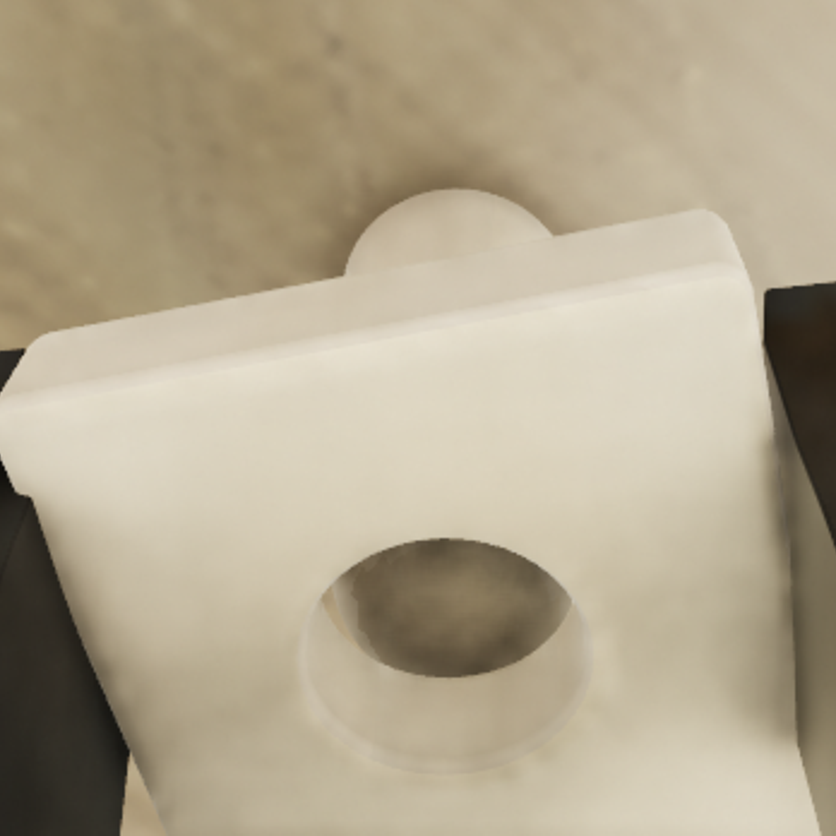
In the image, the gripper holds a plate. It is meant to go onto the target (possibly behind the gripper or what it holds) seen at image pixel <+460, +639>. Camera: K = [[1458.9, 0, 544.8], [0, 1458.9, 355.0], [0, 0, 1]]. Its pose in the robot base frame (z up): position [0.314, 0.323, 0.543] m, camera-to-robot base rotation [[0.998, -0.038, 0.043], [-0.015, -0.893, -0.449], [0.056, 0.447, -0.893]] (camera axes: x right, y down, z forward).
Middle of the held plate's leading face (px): (454, 567)
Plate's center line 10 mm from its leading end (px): (453, 661)
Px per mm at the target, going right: 13.8
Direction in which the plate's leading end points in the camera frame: [-0.05, -0.45, 0.89]
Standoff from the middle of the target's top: 0.0041 m
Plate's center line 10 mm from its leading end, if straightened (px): (454, 661)
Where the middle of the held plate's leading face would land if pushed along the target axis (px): (454, 533)

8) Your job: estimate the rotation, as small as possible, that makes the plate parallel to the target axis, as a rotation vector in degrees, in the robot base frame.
[0, 1, 0]

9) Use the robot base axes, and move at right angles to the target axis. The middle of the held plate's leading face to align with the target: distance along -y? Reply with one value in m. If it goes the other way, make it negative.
0.0093

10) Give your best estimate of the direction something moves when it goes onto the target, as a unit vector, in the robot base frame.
[0.00, 0.00, -1.00]

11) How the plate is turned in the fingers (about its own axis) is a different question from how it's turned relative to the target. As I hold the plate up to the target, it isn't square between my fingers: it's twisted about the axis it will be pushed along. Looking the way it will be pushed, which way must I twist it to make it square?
Clockwise

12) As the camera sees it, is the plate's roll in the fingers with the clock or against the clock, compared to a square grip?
against the clock

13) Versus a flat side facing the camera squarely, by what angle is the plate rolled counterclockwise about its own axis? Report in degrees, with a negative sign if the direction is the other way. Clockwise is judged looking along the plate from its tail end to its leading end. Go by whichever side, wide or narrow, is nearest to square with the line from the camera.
14

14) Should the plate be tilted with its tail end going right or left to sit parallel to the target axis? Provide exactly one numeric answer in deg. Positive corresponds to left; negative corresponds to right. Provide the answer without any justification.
-1

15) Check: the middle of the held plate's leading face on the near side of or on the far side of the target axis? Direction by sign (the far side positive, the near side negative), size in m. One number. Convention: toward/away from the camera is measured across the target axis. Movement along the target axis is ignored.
-0.0093

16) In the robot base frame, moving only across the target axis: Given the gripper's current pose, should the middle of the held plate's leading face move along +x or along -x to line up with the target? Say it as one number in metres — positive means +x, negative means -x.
0.0000
